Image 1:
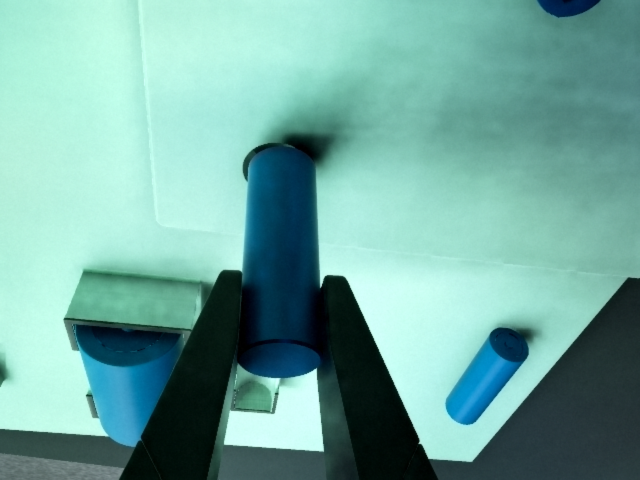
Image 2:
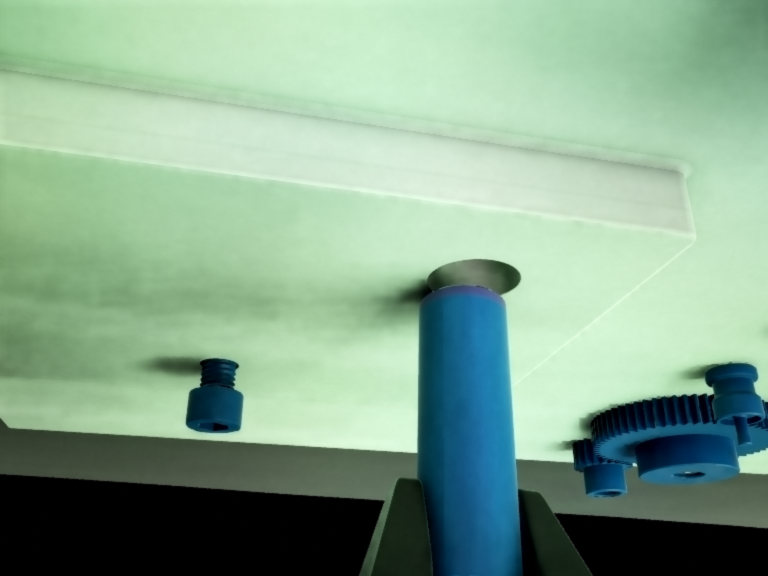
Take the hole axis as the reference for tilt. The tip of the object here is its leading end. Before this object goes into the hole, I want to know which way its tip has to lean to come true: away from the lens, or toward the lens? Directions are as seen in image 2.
Toward the lens

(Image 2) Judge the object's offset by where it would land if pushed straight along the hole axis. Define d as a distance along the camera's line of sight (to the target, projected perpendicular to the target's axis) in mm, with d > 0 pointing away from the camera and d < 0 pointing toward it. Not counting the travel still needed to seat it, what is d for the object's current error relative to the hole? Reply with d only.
3

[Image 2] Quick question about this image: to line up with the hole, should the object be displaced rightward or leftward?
It should be displaced rightward.

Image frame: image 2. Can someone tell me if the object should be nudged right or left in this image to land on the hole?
It should be nudged right.
